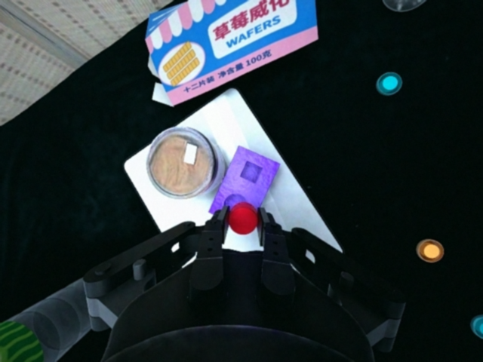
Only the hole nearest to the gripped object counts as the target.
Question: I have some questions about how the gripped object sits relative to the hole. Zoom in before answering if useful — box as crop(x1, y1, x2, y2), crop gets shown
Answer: crop(210, 180, 310, 280)
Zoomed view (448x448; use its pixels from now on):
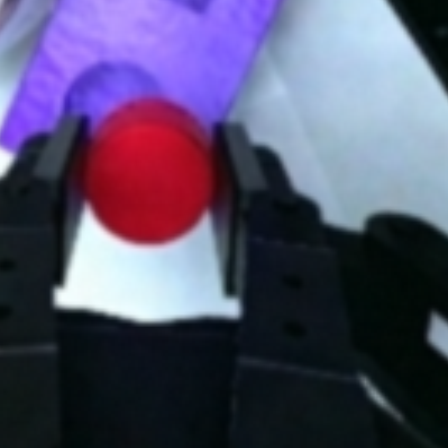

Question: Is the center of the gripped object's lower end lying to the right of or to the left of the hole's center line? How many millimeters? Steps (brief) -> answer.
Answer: Leading end at (149, 158), hole at (115, 115)
Gap along the axis ≈ 37.1 mm
Pushed straight in, it lands at (161, 127)
Its miss has a component of 46.9 px to the right
Scale that way ≈ 3.3 px/mm
Offset = 46.9 / 3.3 = 14.2 mm
Answer: 14.2 mm right

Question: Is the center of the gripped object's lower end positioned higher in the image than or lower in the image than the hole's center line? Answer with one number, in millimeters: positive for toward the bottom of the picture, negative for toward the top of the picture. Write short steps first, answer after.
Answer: Leading end at (149, 158), hole at (115, 115)
Gap along the axis ≈ 37.1 mm
Pushed straight in, it lands at (161, 127)
Its miss has a component of 11.4 px toward the bottom of the picture
Scale that way ≈ 3.34 px/mm
Offset = 11.4 / 3.34 = 3.4 mm
Answer: 3.4

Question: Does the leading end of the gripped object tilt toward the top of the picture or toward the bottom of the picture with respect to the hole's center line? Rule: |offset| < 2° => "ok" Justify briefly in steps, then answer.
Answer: Leading end at (149, 158)
10 mm back along its center line: (148, 176)
If it were straight, that would be at (145, 169)
The difference has a component of 7.5 px toward the bottom of the picture
At about 4.43 px/mm, that's 7.5 / 4.43 = 1.7 mm
Its back end leans asin(1.7 / 10) = 10° that way, so its leading end points toward the top of the picture
Answer: Up

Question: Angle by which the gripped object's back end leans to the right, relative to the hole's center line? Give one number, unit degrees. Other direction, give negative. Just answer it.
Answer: 4

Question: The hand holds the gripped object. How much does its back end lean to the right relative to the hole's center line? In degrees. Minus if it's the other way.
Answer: 4
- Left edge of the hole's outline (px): (61, 114)
